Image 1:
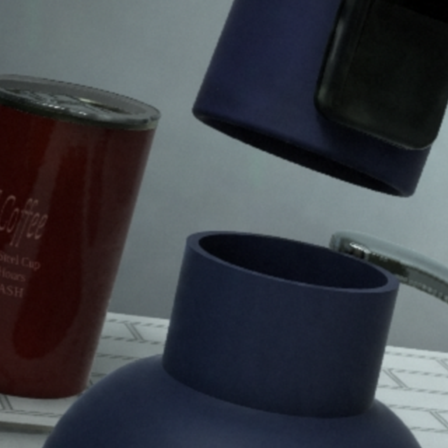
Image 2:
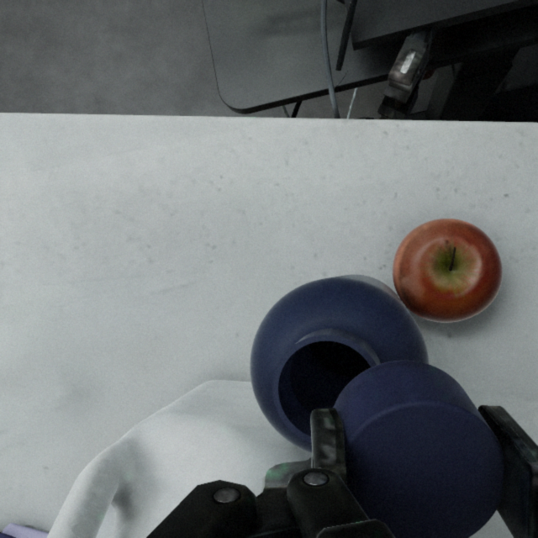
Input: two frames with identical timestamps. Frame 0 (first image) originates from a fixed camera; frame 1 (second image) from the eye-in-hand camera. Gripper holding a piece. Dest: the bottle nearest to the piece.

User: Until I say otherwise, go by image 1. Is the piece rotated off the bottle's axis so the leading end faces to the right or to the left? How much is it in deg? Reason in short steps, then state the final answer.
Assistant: Leading end at [301, 157]
10 mm back along its center line: [321, 105]
If it were straight, that would be at [312, 102]
The difference has a component of 8.4 px to the right
At about 5.61 px/mm, that's 8.4 / 5.61 = 1.5 mm
Its tail end leans asin(1.5 / 10) = 9° that way, so its leading end points to the left
Final answer: 9 degrees left
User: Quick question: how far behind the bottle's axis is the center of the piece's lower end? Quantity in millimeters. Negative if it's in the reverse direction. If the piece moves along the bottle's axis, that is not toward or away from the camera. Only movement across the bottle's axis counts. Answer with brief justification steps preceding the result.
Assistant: Image 1: leading end at [301, 157], bottle at [293, 260]
Image 2: leading end at [401, 426], bottle at [327, 390]
Let g be the gap along the axis, d the offset away from image 1's camera, and s the offset to the right in image 1
s ≈ -2.5 mm
In image 1 it looks 18.3 mm out along the axis: 0.98 g + 0.2 d = 18.3
In image 2 it looks 23.8 mm across the axis (right is positive): 1.0 d + 0.01 s = 23.8
Solving: g = 13.8 mm, d = 23.8 mm
Final answer: 23.8
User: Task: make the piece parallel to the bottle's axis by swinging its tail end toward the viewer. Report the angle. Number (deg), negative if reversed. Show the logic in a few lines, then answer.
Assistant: If it were straight, the piece would be seen about 82° from end-on
It's seen about 94° from end-on
Its tail end leans 94 - 82 = 12° away from the viewer, so its leading end points toward the viewer
Final answer: 12
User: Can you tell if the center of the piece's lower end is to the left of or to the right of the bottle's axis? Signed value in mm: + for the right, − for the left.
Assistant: -2.5
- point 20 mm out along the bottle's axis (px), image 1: [318, 144]
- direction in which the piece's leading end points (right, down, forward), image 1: [-0.35, 0.93, -0.08]
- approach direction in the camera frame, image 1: [-0.22, 0.96, 0.15]
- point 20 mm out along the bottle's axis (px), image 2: [321, 404]
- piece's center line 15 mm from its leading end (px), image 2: [411, 453]
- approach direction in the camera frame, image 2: [0.19, 0.00, 0.98]
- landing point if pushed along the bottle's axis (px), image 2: [399, 414]
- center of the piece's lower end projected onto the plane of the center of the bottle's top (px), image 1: [285, 232]
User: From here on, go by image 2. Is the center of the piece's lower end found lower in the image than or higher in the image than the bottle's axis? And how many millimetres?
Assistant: 6.8 mm lower
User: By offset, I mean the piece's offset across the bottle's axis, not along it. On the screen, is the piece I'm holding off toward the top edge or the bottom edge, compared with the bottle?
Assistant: bottom
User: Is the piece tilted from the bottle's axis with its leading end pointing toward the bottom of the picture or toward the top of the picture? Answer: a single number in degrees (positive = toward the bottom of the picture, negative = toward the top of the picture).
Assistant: -13
